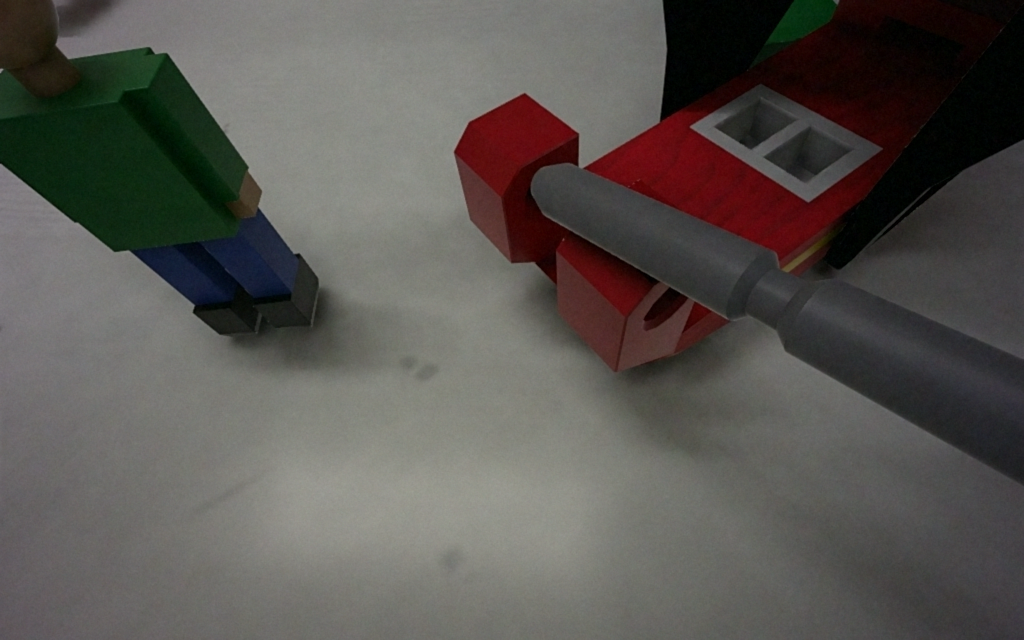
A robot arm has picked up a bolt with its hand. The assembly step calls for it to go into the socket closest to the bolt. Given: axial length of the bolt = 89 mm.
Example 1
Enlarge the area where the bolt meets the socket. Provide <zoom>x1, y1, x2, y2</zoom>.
<zoom>350, 30, 730, 410</zoom>
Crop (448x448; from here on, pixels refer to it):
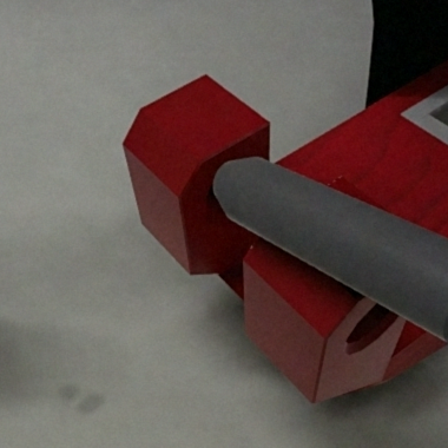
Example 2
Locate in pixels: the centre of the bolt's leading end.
[227, 180]
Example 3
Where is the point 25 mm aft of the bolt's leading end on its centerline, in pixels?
[388, 260]
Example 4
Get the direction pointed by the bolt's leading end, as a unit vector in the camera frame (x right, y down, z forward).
[-0.58, -0.49, 0.65]
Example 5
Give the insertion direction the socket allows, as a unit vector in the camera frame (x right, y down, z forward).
[-0.58, -0.67, 0.46]
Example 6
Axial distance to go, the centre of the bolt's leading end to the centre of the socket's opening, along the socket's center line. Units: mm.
6 mm
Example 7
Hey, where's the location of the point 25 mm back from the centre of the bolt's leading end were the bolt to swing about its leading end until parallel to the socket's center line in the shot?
[373, 308]
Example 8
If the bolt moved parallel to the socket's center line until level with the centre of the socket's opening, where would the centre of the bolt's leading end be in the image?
[200, 156]
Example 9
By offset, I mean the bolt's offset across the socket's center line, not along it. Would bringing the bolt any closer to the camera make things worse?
Yes
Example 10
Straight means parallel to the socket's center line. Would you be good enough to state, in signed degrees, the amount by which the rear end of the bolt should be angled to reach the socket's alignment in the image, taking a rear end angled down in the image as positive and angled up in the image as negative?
+10°
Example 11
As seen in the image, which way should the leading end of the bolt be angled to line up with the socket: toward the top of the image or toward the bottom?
top
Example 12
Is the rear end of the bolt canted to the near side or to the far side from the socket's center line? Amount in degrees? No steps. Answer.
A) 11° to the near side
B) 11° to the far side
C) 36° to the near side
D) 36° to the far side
A
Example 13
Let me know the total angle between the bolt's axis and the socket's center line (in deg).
15°
